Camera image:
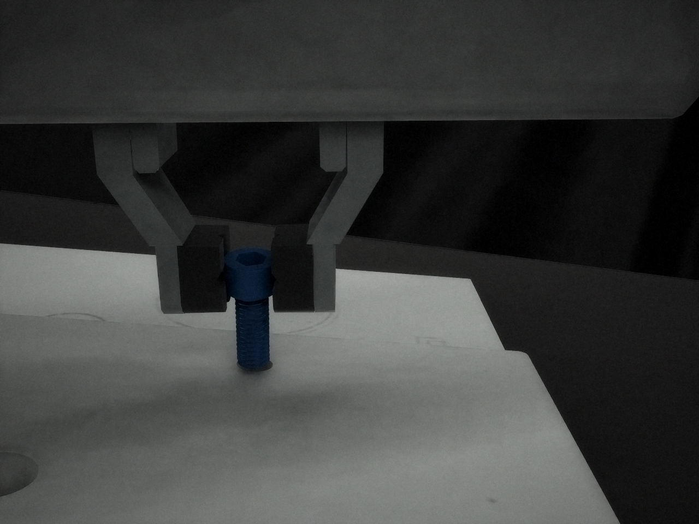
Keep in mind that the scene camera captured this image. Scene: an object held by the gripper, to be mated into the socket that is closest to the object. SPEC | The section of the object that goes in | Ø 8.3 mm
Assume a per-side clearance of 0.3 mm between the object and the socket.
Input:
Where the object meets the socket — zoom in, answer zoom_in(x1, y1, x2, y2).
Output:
zoom_in(170, 230, 360, 420)
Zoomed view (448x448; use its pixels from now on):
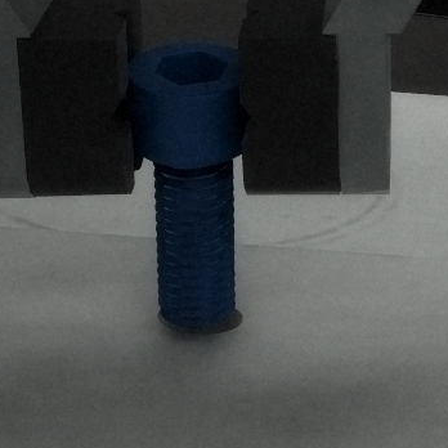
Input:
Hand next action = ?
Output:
Tilt the object's top 4° right and 9° farther from the camera, pivoting on its lower end. Shift the object 3.1 mm farther from the camera. Then guide it straight in.
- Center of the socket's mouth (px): (200, 315)
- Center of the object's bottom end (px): (196, 307)
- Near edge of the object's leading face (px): (196, 328)
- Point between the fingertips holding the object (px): (194, 187)
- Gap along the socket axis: 2.4 mm
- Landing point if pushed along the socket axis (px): (195, 327)
